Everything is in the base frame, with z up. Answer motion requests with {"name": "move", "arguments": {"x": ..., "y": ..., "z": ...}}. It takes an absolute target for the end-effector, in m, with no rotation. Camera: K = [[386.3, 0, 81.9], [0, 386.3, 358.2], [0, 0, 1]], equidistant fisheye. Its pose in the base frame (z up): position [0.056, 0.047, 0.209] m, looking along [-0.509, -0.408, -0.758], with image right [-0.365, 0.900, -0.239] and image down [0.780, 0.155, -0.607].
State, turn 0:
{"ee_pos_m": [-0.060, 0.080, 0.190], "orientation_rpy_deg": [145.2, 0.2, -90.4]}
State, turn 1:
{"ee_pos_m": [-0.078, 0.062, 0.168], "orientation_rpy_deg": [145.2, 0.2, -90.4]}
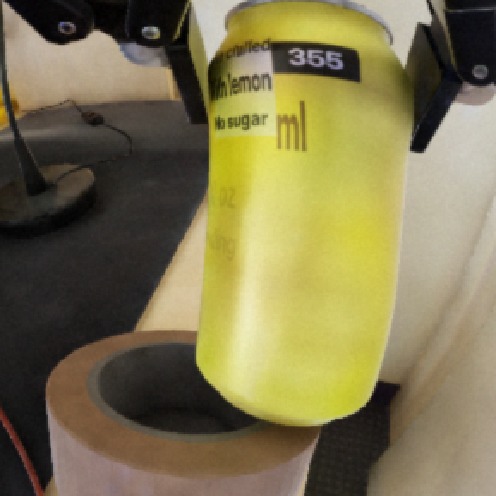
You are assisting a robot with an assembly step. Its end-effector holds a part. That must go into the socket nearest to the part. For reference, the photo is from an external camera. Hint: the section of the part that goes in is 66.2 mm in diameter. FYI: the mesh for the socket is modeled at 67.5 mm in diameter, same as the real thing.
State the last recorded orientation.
[145.2, 0.2, -90.4]
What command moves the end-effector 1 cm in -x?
{"name": "move", "arguments": {"x": -0.088, "y": 0.062, "z": 0.168}}
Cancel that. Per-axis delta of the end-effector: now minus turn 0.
[-0.018, -0.018, -0.022]
